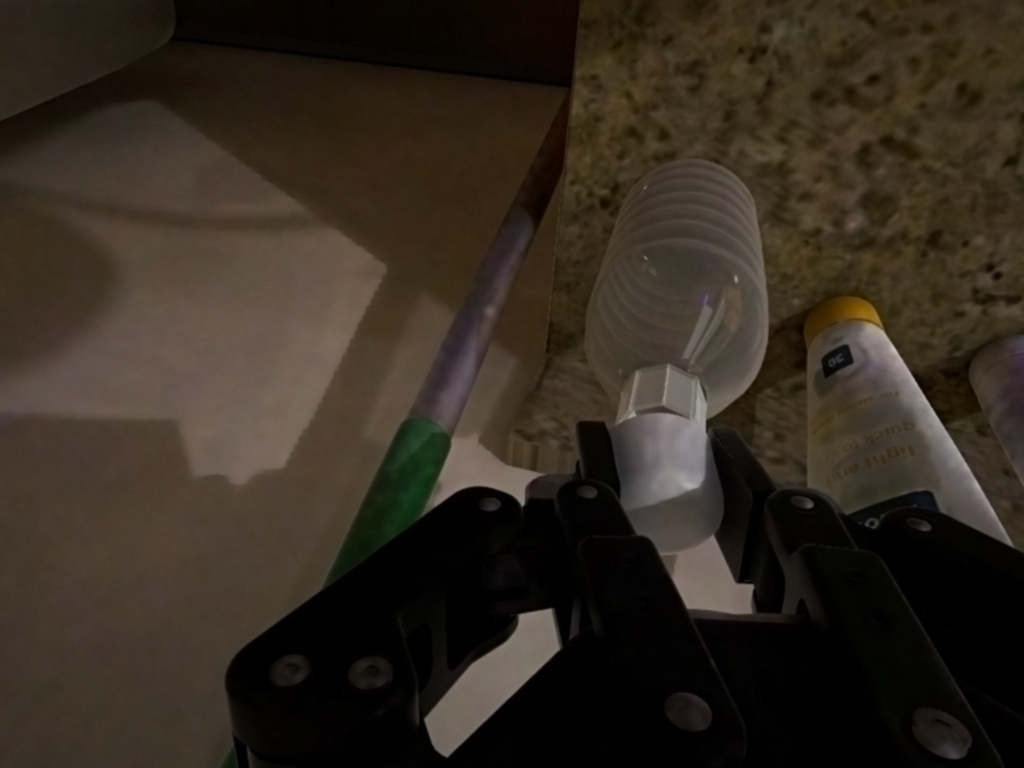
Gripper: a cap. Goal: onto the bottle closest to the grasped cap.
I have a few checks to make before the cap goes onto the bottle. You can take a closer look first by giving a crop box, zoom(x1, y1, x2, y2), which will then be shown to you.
zoom(540, 370, 750, 580)
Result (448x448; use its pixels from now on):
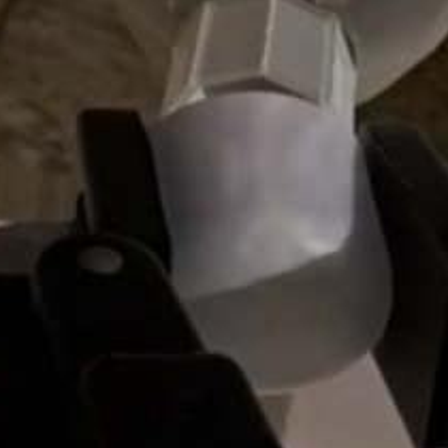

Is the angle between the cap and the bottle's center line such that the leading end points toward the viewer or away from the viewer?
Toward
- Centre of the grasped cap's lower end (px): (243, 180)
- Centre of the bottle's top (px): (252, 144)
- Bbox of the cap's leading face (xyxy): [121, 89, 366, 263]
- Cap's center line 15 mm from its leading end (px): (259, 275)
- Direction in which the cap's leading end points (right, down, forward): [0.05, -0.62, 0.79]
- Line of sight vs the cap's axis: 45°
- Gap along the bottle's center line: 6.5 mm
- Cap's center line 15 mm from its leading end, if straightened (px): (231, 266)
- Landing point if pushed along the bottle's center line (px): (248, 146)
